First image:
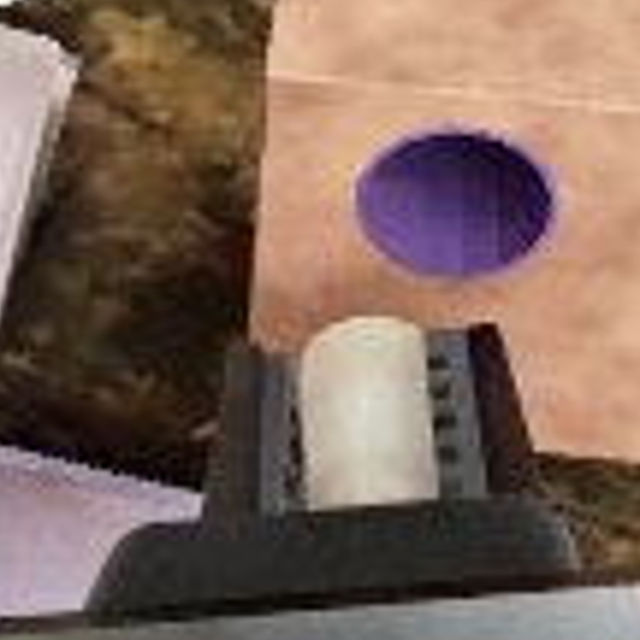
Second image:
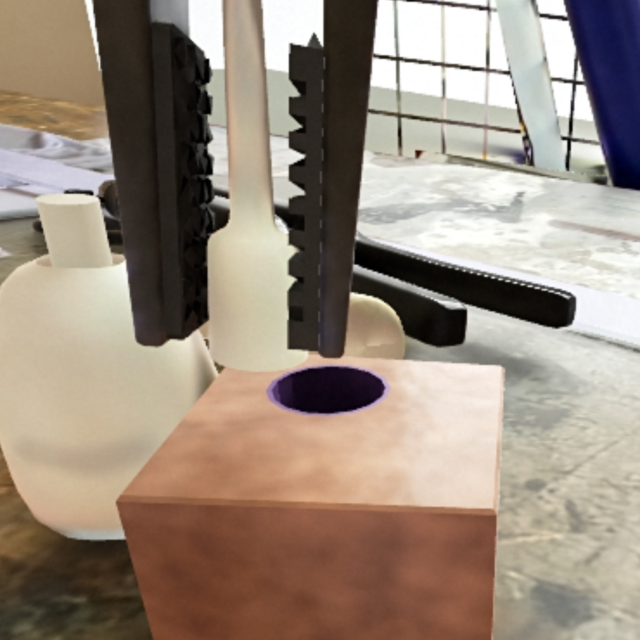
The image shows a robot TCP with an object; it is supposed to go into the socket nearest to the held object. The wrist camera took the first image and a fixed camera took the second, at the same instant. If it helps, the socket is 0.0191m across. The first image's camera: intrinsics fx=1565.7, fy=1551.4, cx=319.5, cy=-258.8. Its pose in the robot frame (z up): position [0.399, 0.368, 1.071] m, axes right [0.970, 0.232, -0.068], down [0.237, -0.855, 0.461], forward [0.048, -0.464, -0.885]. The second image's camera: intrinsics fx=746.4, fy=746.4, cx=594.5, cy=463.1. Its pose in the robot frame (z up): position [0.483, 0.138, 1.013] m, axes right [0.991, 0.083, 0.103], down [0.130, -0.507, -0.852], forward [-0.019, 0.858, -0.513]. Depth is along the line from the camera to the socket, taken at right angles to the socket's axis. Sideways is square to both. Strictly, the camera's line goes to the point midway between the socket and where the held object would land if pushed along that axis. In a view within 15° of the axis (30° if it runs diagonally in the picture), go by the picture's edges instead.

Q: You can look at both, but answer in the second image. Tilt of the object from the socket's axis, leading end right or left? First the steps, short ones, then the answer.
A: Leading end at [259, 354]
30 mm back along its center line: [250, 152]
If it were straight, that would be at [231, 152]
The difference has a component of 18.3 px right
At about 7.92 px/mm, that's 18.3 / 7.92 = 2.3 mm
Its back end leans asin(2.3 / 30) = 4° that way, so its leading end points left
Answer: Left
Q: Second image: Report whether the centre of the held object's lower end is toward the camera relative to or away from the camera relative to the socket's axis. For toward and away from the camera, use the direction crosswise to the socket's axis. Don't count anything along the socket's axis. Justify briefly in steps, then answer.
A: The second image: leading end at [259, 354], socket at [329, 388]
The first image: leading end at [371, 369], socket at [456, 205]
Let g be the gap along the axis, d the offset away from the second image's camera, and s the offset to the right in the second image
s ≈ -10.3 mm
In the second image it looks 5.9 mm out along the axis: 0.9 g + 0.44 d + 0.02 s = 5.9
In the first image it looks 15.9 mm out along the axis: 0.7 g - 0.71 d - 0.12 s = 15.9
Solving: g = 11.4 mm, d = -9.4 mm
Answer: Toward
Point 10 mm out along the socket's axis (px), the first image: [457, 279]
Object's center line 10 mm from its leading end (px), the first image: [374, 452]
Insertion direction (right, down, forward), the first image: [0.07, -0.46, 0.88]
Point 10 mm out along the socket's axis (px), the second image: [325, 336]
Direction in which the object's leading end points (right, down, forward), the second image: [-0.16, 0.87, 0.46]
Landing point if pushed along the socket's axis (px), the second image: [268, 417]
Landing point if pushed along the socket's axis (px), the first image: [375, 282]
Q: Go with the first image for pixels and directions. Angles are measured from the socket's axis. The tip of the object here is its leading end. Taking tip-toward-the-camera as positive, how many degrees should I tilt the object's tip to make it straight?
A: 3 degrees
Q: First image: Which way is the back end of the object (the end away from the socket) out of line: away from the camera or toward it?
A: Toward it
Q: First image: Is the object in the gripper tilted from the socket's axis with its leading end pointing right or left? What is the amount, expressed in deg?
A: Left, 4 degrees
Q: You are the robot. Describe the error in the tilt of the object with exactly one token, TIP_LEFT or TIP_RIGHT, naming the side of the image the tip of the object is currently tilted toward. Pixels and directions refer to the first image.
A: TIP_LEFT
